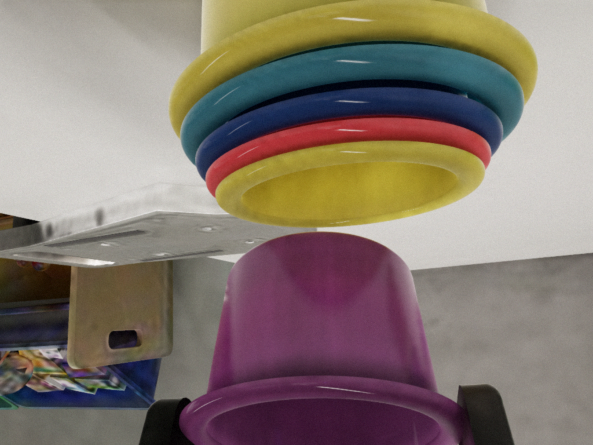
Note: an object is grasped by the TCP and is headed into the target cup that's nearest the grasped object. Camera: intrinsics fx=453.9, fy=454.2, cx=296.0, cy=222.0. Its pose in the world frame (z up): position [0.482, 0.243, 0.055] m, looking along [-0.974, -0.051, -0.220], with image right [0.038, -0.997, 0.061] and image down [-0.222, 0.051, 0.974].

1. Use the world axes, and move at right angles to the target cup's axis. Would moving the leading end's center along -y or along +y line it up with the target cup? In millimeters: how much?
7.5 mm -y

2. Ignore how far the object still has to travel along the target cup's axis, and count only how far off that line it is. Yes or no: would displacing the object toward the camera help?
Yes

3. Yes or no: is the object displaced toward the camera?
No

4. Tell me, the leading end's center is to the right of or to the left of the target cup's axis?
Left

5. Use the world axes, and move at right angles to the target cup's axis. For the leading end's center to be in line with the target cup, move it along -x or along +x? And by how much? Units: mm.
10.7 mm +x

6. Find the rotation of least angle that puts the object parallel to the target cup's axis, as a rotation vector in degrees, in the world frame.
[5, -28, 0]

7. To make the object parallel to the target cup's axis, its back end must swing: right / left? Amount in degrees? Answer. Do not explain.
2° right

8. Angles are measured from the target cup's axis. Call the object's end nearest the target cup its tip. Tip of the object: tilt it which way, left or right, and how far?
2° to the left

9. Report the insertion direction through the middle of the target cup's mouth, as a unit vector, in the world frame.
[0.00, 0.00, -1.00]

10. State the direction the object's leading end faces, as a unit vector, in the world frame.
[-0.46, -0.09, -0.88]

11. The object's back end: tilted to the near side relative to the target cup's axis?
Yes

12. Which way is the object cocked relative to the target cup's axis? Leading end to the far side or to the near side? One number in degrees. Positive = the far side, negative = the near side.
28
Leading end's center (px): (319, 282)
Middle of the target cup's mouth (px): (347, 201)
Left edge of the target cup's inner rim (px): (240, 210)
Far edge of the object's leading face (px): (323, 323)
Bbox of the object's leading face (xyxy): [232, 226, 407, 323]
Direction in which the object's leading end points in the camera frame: [0.02, -0.76, 0.65]
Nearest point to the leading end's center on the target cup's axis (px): (354, 276)
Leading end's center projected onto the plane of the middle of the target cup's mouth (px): (314, 213)
